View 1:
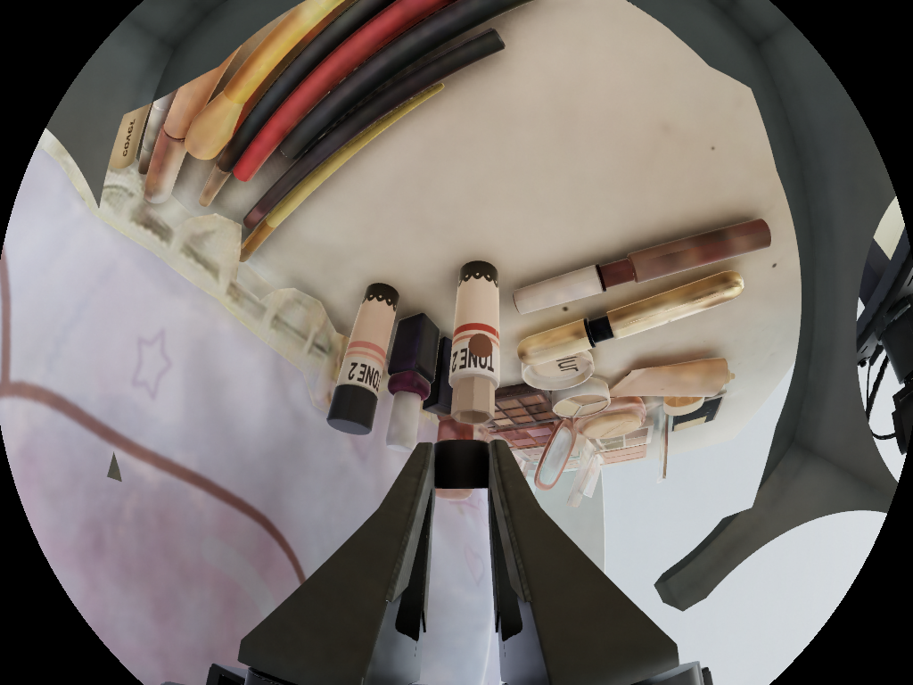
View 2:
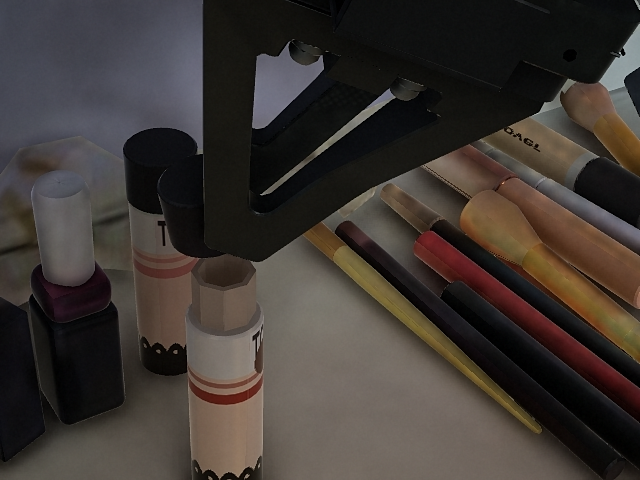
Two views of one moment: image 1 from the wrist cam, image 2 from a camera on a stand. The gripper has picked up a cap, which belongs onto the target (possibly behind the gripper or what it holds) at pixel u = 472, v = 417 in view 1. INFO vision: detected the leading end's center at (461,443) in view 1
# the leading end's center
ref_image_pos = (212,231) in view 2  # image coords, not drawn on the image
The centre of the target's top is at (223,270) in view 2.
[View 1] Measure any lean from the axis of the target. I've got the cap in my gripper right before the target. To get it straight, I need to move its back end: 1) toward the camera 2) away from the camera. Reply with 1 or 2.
1
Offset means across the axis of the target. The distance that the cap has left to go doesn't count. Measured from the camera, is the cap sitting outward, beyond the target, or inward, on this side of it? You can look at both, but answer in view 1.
Outward
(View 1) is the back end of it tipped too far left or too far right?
right
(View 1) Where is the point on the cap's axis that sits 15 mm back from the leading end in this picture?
(461,485)
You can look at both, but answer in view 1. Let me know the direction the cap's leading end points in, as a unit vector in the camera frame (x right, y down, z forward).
[0.00, -0.90, 0.43]
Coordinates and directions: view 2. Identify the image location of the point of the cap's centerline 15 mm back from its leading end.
(200,181)
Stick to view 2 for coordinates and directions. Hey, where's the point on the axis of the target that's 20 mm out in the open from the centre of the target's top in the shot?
(222,200)
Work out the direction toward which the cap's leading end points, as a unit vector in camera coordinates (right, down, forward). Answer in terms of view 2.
[0.12, 0.75, 0.65]
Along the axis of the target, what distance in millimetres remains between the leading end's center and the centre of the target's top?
9 mm
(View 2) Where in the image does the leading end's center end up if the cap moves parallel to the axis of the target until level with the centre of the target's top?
(212,262)
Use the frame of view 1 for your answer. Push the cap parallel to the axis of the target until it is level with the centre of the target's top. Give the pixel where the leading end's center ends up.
(463,419)
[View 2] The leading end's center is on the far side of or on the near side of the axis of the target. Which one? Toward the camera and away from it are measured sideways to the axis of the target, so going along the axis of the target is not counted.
Far side
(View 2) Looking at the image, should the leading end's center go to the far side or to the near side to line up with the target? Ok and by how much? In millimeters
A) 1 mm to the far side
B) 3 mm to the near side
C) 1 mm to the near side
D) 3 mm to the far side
B
